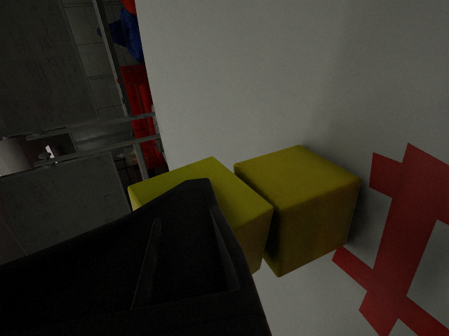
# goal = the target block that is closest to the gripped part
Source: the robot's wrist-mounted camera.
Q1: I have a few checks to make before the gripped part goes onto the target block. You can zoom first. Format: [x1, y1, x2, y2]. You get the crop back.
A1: [130, 76, 390, 336]
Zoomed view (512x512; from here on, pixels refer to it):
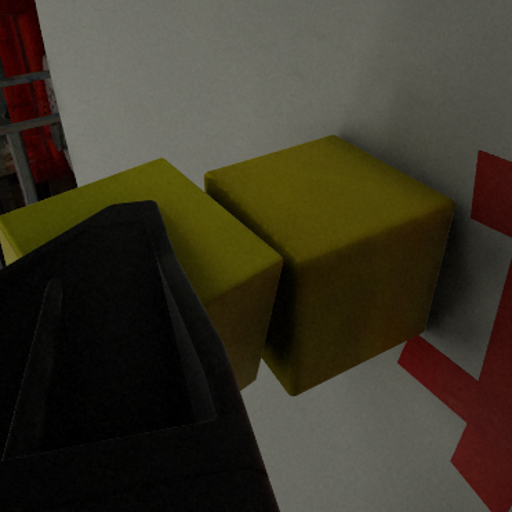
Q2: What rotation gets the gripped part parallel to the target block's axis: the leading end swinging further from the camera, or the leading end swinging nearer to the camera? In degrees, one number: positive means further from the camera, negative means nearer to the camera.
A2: -9.9
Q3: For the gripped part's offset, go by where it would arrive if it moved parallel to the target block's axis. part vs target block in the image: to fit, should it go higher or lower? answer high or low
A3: low
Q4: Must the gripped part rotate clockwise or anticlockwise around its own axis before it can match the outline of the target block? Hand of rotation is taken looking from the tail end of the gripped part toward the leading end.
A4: anticlockwise
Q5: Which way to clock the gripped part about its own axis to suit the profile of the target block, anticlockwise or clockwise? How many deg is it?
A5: anticlockwise, 8.5 deg
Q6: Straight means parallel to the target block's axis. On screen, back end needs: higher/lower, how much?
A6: Higher, 6.8°
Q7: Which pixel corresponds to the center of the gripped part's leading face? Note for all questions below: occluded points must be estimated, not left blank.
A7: [210, 266]
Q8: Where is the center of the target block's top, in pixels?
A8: [243, 280]
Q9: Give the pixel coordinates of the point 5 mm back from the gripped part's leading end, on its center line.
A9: [196, 273]
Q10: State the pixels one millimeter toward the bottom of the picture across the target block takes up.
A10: 3.5
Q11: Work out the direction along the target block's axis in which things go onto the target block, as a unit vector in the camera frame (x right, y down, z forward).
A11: [0.91, -0.27, 0.33]
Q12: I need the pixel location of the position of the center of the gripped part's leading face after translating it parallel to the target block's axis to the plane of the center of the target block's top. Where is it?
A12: [235, 257]
